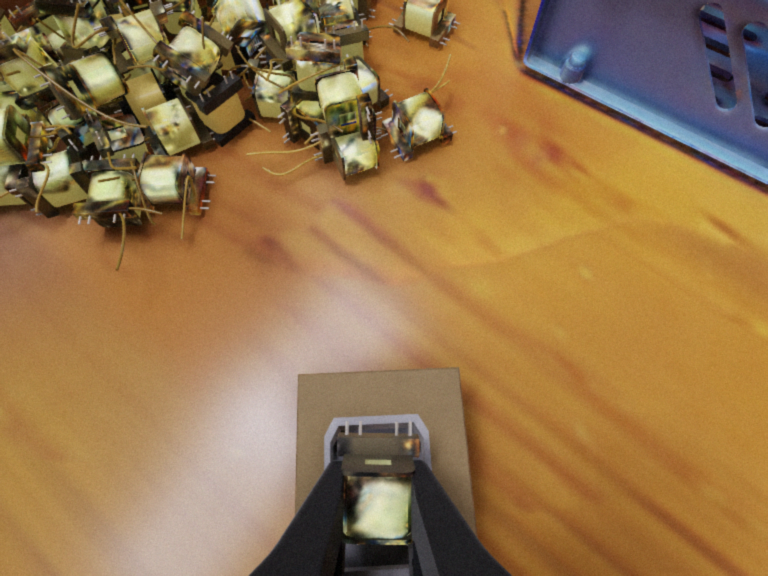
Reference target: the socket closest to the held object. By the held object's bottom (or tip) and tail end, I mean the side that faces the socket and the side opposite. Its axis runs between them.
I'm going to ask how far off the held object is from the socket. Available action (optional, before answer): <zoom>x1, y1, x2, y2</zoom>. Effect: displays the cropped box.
<zoom>210, 296, 490, 576</zoom>
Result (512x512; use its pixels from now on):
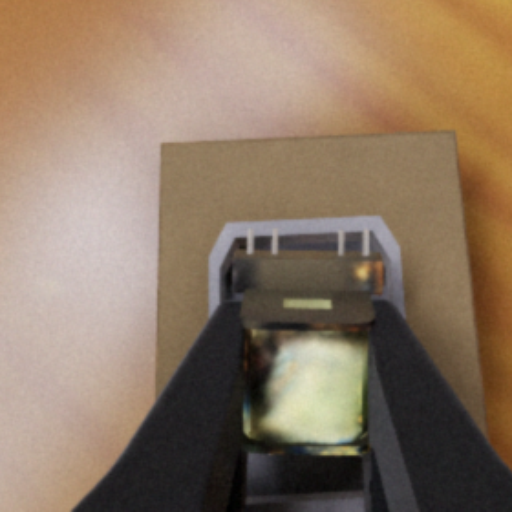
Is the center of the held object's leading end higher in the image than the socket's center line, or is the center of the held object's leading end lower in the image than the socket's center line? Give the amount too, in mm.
higher, 2.4 mm
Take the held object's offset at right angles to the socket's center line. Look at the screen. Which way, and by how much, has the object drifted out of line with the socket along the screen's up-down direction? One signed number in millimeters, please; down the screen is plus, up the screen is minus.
-2.4 mm
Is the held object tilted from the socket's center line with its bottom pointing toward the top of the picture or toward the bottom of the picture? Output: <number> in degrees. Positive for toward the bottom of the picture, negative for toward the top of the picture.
-23
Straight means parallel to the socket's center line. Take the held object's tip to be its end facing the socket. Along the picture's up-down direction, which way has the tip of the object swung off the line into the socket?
Upward
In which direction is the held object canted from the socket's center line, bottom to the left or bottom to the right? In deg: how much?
0 degrees
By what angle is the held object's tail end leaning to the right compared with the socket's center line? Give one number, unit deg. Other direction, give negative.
0
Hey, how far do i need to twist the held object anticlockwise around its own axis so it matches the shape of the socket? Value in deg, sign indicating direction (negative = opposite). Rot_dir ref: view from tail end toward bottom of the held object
4
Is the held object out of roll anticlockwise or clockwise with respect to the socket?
clockwise
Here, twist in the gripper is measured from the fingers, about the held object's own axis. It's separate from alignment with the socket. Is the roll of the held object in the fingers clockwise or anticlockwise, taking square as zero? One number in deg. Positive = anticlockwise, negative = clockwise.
-1
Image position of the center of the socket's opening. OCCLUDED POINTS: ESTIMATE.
x=309, y=360
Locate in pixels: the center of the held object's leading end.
x=306, y=336
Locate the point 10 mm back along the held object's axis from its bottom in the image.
x=306, y=371
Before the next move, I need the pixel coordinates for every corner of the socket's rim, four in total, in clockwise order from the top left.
x=219, y=238, x=388, y=230, x=408, y=495, x=220, y=505
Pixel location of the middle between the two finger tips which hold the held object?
x=305, y=342
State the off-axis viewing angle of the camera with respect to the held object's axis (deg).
20 degrees
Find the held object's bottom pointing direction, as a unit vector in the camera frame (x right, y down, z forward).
[-0.01, 0.01, 1.00]
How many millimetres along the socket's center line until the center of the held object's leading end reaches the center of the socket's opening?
Unclear when looking along the axis: roughly 0 to 12 mm. A look from the side would settle it.
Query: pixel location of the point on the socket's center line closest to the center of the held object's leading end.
x=308, y=357
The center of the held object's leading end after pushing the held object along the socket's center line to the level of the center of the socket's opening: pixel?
x=306, y=339
